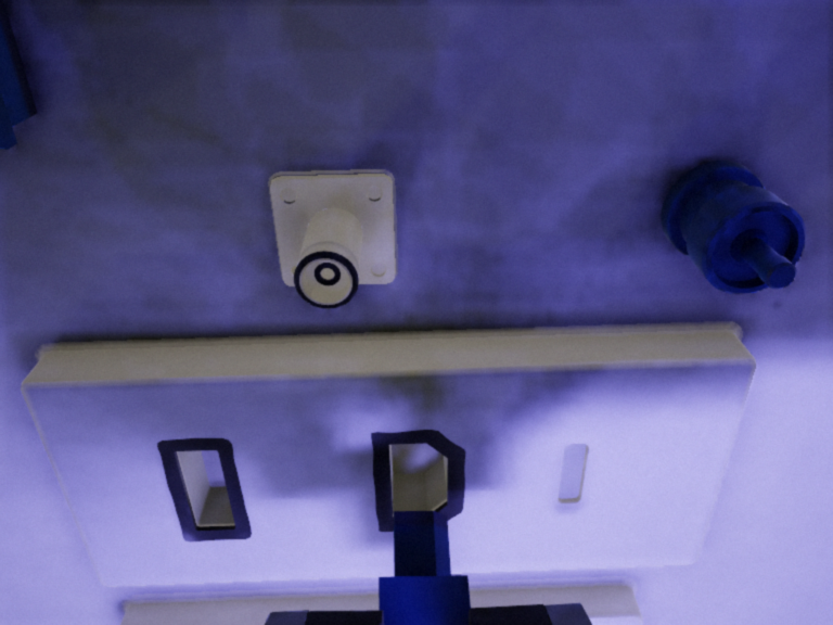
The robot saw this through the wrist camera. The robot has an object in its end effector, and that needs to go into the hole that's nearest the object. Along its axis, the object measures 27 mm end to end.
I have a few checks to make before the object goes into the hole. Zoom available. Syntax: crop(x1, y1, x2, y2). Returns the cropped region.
crop(200, 315, 510, 625)
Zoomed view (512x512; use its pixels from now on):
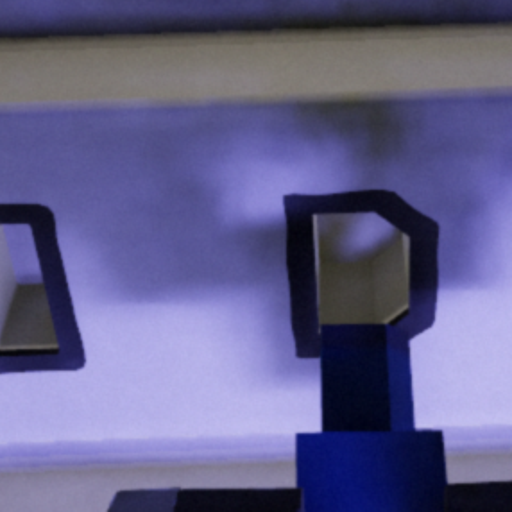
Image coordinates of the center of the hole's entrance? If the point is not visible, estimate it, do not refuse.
(362,278)
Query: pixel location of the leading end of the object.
(365,358)
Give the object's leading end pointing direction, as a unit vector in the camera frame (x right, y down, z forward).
[-0.03, -0.77, 0.64]
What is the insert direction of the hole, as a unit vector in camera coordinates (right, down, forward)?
[-0.03, -0.51, 0.86]
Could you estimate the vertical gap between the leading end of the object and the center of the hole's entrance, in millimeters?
11 mm
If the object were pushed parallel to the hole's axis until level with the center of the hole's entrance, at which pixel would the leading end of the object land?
(362,276)
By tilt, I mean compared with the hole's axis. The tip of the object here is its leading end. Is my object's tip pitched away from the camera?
No.
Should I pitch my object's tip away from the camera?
Yes.
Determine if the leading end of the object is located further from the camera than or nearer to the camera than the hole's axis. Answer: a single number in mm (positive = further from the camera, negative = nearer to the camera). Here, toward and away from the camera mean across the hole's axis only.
0
